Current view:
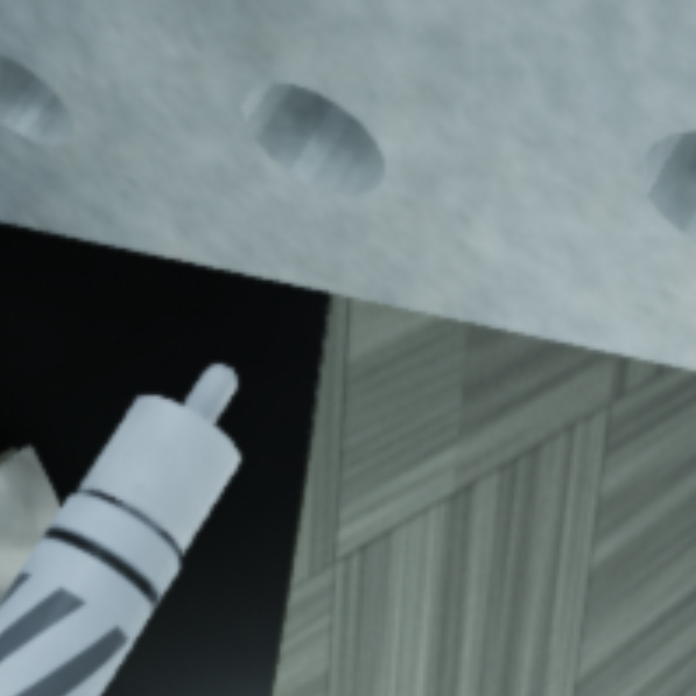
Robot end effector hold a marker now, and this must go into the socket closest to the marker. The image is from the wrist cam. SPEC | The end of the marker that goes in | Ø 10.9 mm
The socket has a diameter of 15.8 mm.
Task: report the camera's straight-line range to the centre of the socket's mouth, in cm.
16.8 cm
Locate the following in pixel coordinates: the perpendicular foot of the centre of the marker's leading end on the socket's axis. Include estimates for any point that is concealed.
(176, 346)
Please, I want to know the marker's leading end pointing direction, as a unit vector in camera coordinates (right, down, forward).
[0.53, -0.80, 0.27]
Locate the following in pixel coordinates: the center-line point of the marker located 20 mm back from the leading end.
(115, 545)
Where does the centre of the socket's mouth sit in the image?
(312, 139)
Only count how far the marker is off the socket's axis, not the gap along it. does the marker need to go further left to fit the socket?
yes
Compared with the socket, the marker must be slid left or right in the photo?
Left
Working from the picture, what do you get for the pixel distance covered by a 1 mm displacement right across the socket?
10.2
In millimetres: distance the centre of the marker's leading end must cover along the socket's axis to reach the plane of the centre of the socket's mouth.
26 mm
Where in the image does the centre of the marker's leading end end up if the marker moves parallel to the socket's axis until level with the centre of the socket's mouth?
(364, 157)
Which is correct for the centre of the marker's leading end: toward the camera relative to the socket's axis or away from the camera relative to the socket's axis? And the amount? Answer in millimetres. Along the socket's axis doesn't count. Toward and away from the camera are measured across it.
2 mm toward
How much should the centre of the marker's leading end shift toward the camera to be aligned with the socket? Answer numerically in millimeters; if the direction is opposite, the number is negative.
-2
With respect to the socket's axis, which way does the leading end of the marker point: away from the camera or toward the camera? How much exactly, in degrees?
0 deg
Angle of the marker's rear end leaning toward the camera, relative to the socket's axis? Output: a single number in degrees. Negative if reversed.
0
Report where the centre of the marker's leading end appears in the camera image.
(228, 368)
